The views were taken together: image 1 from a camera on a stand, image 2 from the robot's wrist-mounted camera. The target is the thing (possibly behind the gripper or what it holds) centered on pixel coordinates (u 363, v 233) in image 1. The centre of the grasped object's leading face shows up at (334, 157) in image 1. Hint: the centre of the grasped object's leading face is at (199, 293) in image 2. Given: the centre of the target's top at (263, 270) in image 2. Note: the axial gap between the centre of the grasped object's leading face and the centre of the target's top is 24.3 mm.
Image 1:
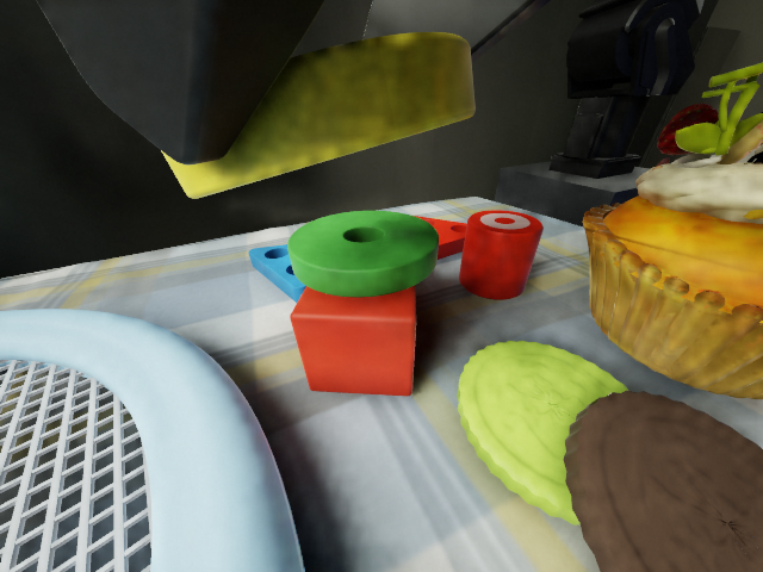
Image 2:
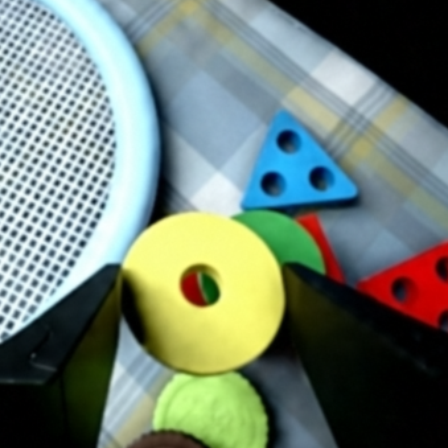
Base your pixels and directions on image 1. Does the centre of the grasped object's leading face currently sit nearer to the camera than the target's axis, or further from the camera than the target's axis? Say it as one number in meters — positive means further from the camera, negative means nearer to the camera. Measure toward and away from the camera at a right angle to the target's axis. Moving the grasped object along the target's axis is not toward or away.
-0.026
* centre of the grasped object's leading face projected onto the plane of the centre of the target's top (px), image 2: (191, 296)
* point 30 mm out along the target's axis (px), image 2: (292, 259)
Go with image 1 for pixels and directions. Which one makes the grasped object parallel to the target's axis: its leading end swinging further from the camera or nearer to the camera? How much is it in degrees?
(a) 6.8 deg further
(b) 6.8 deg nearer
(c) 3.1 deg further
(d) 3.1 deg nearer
a
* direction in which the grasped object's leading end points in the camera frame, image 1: [0.25, 0.85, 0.45]
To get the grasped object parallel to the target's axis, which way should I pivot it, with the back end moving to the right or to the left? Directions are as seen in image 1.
right
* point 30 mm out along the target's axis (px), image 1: (355, 113)
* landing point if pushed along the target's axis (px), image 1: (348, 282)
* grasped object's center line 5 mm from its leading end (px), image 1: (324, 123)
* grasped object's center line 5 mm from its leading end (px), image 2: (201, 287)
